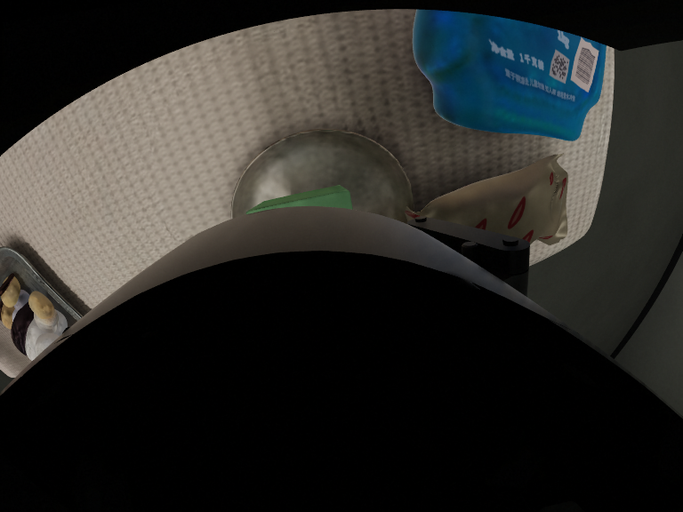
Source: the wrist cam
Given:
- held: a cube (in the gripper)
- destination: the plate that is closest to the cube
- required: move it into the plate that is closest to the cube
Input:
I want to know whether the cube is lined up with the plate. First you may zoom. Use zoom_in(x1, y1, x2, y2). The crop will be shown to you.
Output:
zoom_in(100, 10, 520, 430)
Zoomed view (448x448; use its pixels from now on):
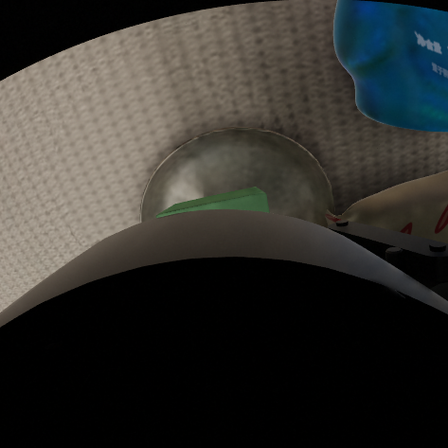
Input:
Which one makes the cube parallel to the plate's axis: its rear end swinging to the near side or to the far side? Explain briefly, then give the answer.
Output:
If it were straight, the cube would be seen about 32° from end-on
It's seen about 12° from end-on
Its rear end leans 32 - 12 = 20° to the near side, so its leading end points to the far side
So: far side
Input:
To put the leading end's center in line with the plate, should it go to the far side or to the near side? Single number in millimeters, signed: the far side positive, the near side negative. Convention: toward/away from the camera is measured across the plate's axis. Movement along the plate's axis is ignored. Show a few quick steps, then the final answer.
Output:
Leading end at (222, 234), plate at (239, 225)
Gap along the axis ≈ 28.4 mm
Pushed straight in, it lands at (221, 212)
Its miss has a component of 15.6 px to the near side
Scale that way ≈ 1.26 px/mm
Offset = 15.6 / 1.26 = 12.4 mm
So: 12.4
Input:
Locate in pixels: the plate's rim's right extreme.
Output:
(332, 215)
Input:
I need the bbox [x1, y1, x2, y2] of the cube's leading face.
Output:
[173, 186, 270, 280]
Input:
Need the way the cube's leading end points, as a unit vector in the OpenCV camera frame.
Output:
[-0.10, -0.30, 0.95]
